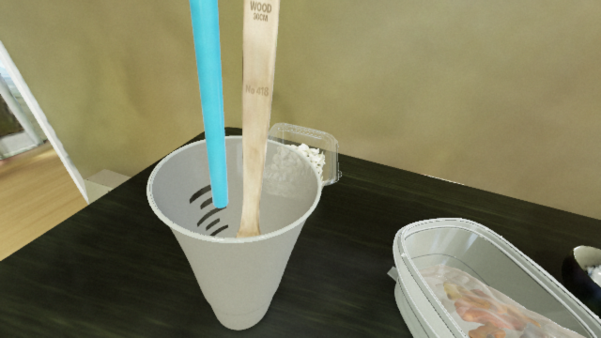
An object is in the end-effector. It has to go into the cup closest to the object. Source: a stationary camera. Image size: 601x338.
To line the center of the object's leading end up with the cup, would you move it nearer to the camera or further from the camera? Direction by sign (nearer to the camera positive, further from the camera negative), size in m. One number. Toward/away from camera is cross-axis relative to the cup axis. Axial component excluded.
-0.027
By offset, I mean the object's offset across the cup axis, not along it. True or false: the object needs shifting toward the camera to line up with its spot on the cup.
False
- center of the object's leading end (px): (220, 203)
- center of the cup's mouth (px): (243, 172)
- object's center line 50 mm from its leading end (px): (212, 105)
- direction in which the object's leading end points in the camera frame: [-0.17, 0.79, 0.58]
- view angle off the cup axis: 52.6°
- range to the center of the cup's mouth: 13.2 cm
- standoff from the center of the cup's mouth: 0.002 m
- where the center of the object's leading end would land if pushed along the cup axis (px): (221, 206)
